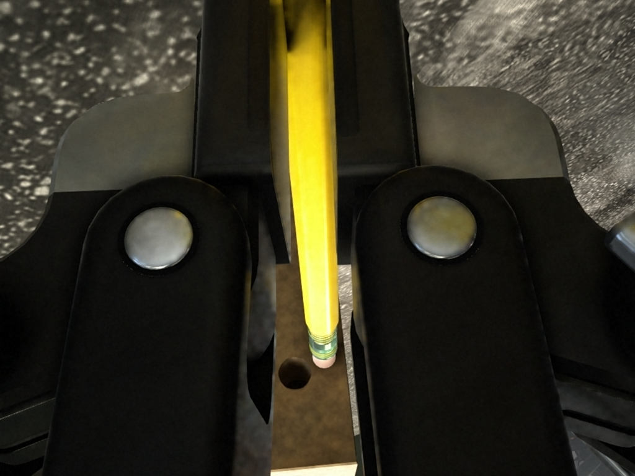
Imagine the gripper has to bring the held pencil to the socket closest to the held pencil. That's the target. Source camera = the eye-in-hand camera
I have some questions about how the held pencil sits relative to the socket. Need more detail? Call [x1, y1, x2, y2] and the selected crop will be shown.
[260, 280, 420, 440]
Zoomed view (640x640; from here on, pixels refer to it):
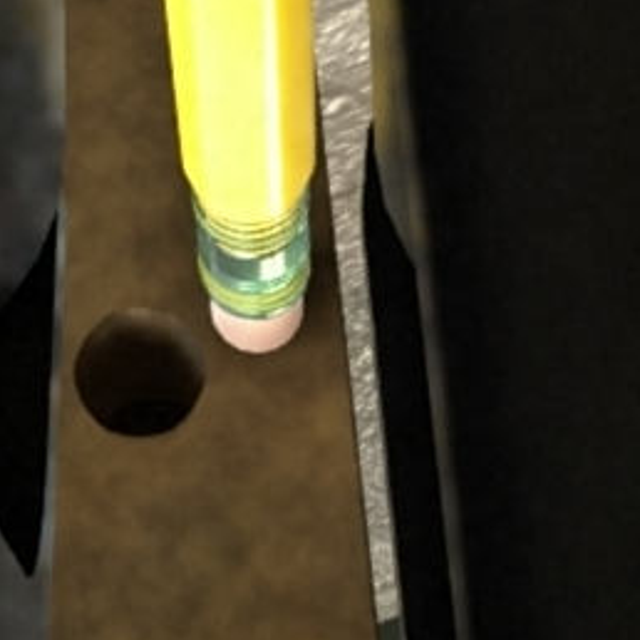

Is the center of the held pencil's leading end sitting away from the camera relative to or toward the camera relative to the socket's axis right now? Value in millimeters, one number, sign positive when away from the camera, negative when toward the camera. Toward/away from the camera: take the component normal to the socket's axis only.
3

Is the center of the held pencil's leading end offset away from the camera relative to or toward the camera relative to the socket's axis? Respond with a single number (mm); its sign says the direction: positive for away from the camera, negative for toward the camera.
3

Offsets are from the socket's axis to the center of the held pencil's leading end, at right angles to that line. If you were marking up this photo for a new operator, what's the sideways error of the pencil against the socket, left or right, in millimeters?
Right, 8 mm

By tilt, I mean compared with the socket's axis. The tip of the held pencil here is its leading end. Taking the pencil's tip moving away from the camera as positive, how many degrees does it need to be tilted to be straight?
4.8°

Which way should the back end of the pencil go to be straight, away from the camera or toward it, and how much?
Toward the camera, 4.8 degrees.

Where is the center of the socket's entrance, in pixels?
(139, 371)

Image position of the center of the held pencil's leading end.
(257, 312)

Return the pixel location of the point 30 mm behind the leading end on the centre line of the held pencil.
(246, 125)

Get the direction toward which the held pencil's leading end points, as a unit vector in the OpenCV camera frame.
[0.03, 0.52, 0.85]

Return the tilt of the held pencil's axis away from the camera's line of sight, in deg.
21.3°

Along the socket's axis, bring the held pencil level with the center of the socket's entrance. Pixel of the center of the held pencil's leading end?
(257, 318)
